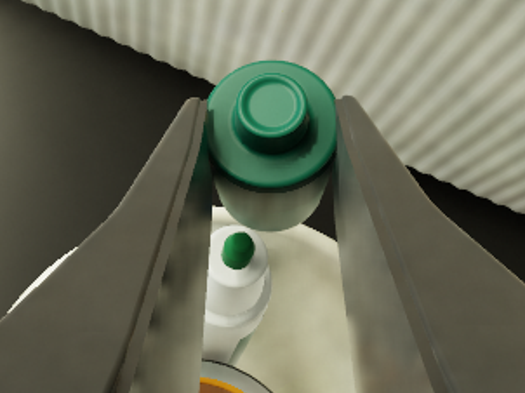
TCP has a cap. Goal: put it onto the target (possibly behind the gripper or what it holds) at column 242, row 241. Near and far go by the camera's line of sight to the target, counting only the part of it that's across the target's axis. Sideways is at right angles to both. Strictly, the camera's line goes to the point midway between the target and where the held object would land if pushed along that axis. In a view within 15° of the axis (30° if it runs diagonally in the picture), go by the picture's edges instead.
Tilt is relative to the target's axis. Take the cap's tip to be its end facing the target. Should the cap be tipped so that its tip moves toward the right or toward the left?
Its tip should move toward the left.
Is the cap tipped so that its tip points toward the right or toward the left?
Its tip points toward the right.
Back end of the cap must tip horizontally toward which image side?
Right
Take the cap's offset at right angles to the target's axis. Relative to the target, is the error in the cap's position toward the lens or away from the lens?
Away from the lens
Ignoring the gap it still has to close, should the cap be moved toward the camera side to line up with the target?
Yes
